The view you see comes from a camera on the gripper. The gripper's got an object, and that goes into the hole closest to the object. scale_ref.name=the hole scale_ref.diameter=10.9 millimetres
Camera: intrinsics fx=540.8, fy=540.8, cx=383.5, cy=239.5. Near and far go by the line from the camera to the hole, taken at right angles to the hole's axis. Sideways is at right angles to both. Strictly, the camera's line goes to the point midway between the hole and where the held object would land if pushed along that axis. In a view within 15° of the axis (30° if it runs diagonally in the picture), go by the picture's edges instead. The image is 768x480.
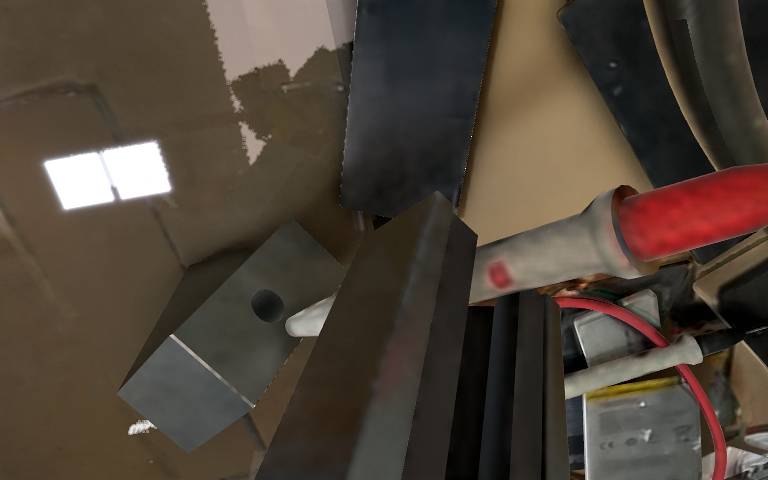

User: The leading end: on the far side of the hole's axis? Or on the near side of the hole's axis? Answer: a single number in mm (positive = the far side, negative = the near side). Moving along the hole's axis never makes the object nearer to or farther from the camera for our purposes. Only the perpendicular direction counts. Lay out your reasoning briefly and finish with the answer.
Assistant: Leading end at [294, 326], hole at [268, 305]
Gap along the axis ≈ 2.2 mm
Pushed straight in, it lands at [290, 329]
Its miss has a component of 1.3 px to the far side
Scale that way ≈ 2.66 px/mm
Offset = 1.3 / 2.66 = 0.5 mm
Answer: +0.5
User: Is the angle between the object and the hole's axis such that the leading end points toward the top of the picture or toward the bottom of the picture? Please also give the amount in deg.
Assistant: 11° up
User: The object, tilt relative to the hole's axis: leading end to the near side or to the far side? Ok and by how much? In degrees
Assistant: 14° to the far side
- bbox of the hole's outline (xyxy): [251, 289, 284, 322]
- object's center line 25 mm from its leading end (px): [340, 313]
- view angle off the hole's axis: 40°
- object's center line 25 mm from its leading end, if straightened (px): [342, 287]
